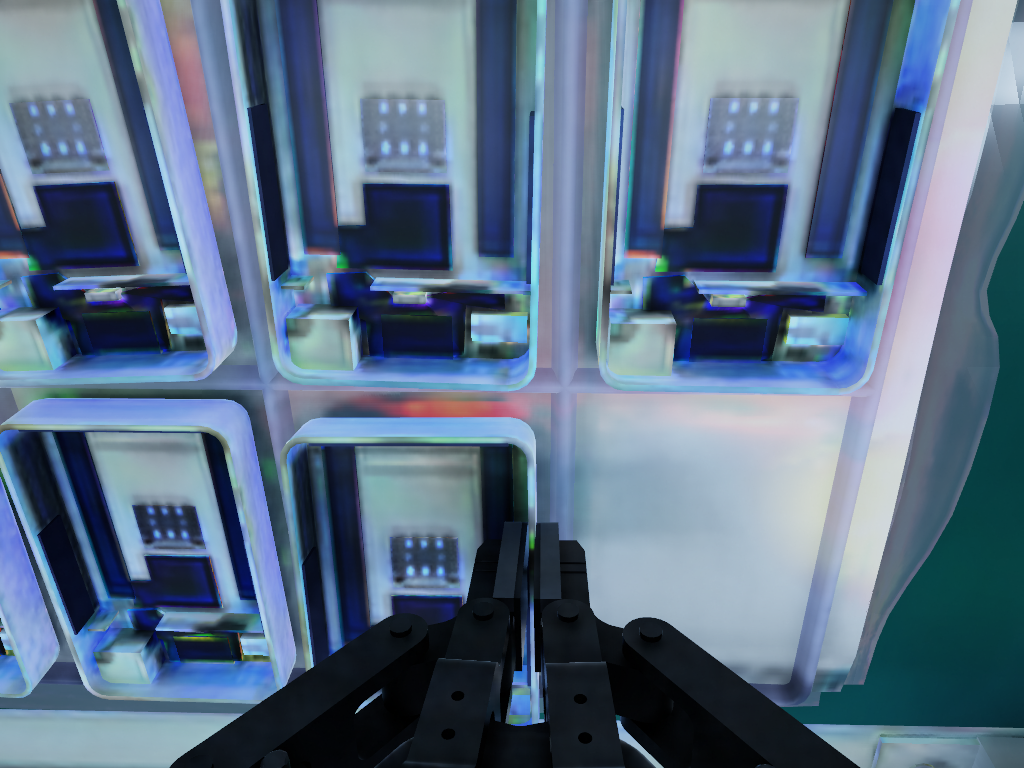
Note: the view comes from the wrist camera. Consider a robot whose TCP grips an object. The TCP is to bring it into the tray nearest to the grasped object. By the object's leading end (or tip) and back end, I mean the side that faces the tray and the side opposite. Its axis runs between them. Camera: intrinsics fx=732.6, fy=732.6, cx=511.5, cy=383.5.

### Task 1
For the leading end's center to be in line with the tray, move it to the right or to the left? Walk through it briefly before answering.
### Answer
Leading end at (427, 578), tray at (428, 558)
Gap along the axis ≈ 8.6 mm
Pushed straight in, it lands at (431, 559)
Its miss has a component of 3.5 px to the right
Scale that way ≈ 3.16 px/mm
Offset = 3.5 / 3.16 = 1.1 mm
Final answer: left
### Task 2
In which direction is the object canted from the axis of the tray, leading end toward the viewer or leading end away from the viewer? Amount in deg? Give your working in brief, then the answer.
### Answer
Leading end at (427, 578)
10 mm back along its center line: (421, 596)
If it were straight, that would be at (422, 601)
The difference has a component of 3.9 px toward the viewer
At about 2.58 px/mm, that's 3.9 / 2.58 = 1.5 mm
Its back end leans asin(1.5 / 10) = 9° that way, so its leading end points away from the viewer
Final answer: 9° away
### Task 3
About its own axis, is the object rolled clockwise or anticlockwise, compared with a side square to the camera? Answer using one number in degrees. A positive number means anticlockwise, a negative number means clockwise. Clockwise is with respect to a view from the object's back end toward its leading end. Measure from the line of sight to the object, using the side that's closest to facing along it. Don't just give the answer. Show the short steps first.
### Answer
Across its leading end, its midline runs from (321, 577) to (535, 579)
Square to the camera, that would run from (323, 547) to (530, 608)
So it's rolled about 18° anticlockwise
Final answer: 18
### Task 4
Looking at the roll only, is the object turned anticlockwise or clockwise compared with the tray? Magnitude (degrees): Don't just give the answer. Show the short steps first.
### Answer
Across its leading end, its midline runs from (321, 577) to (535, 579)
Matched to the tray, that would run from (320, 575) to (535, 581)
So it's rolled about 1° anticlockwise
Final answer: 1° anticlockwise
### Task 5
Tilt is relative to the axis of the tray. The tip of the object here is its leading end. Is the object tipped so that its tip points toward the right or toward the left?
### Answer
Its tip points toward the right.
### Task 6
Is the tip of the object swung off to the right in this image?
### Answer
Yes.
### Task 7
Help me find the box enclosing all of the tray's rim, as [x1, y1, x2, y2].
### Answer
[271, 389, 560, 695]
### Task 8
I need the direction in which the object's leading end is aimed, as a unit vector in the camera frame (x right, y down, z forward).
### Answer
[0.06, -0.29, 0.95]
